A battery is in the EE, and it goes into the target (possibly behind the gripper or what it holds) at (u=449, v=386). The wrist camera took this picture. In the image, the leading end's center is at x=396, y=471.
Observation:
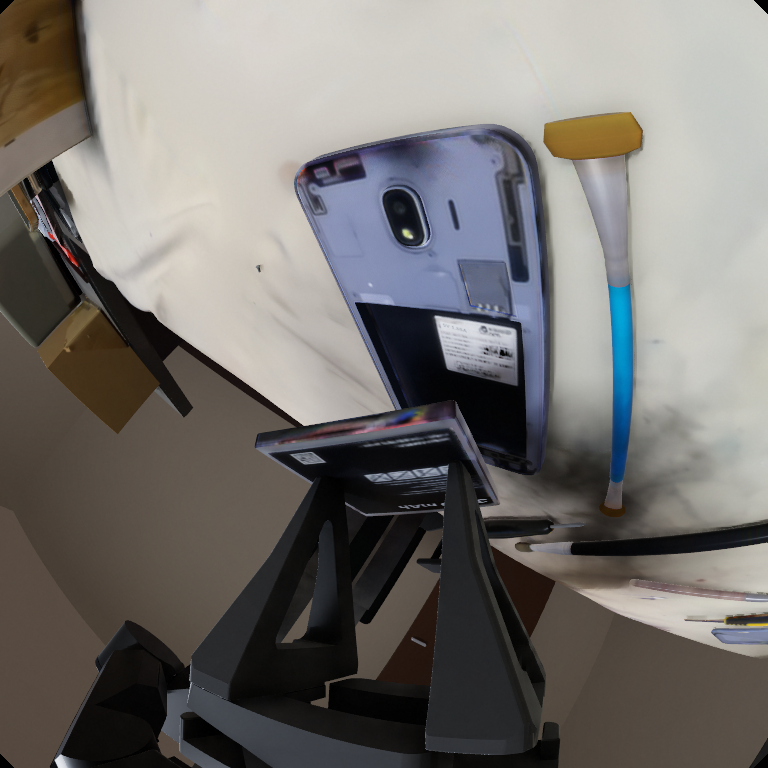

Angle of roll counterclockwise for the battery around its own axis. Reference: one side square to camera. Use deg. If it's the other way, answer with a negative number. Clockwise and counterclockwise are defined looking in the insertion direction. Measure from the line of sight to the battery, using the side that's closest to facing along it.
23

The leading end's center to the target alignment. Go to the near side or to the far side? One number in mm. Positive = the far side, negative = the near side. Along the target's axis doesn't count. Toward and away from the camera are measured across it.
1.8

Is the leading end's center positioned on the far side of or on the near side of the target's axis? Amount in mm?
Near side, 1.8 mm

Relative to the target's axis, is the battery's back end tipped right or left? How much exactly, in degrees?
Right, 27°

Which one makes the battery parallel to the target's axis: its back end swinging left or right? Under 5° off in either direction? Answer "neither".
Left

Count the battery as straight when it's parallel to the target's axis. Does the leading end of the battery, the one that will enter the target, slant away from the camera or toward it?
away

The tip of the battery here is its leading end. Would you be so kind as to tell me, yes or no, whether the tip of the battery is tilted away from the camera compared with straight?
Yes

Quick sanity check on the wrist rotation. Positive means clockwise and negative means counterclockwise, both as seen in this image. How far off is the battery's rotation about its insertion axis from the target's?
-4°

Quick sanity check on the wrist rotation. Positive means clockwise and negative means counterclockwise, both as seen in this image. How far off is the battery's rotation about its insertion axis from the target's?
-4°
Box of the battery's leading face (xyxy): [255, 398, 499, 506]
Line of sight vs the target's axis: 57°
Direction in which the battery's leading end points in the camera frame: [0.06, -0.82, 0.57]
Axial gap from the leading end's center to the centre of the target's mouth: 43.1 mm
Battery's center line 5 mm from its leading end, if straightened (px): x=389, y=482
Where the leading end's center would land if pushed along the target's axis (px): x=449, y=383
